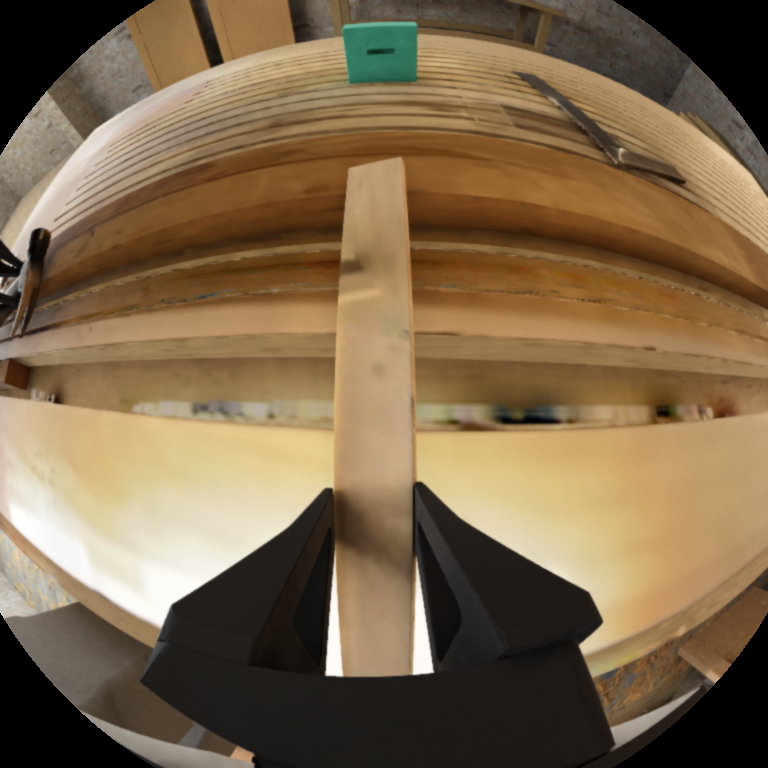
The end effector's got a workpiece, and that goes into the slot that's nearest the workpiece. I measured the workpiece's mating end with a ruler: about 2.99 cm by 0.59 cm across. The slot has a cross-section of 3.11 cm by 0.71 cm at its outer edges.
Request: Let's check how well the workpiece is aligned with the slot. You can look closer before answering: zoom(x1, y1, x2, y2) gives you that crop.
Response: zoom(200, 20, 550, 370)
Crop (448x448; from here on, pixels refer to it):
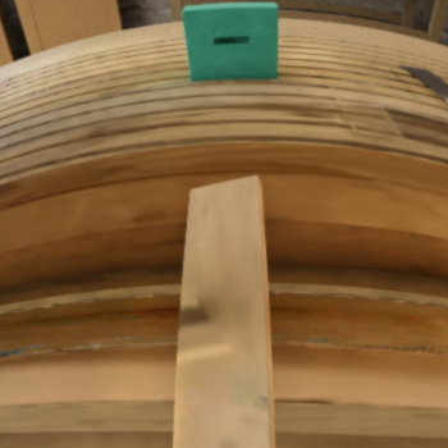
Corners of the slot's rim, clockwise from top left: x=213, y=38, x=249, y=36, x=249, y=43, x=213, y=44
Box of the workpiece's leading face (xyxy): [190, 173, 261, 198]
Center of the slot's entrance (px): x=231, y=40
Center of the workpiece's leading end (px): x=225, y=185
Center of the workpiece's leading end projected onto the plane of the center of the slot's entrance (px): x=232, y=40
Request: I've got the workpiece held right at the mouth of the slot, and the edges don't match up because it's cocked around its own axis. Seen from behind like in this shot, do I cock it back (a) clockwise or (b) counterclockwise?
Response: a
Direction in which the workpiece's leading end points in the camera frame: [-0.01, -0.98, 0.19]
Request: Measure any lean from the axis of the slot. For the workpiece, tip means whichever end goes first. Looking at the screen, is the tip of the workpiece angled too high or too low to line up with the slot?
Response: Too high
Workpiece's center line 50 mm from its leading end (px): x=224, y=271
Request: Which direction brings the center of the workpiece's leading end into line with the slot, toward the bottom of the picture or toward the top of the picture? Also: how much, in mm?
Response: Up, 0.4 mm
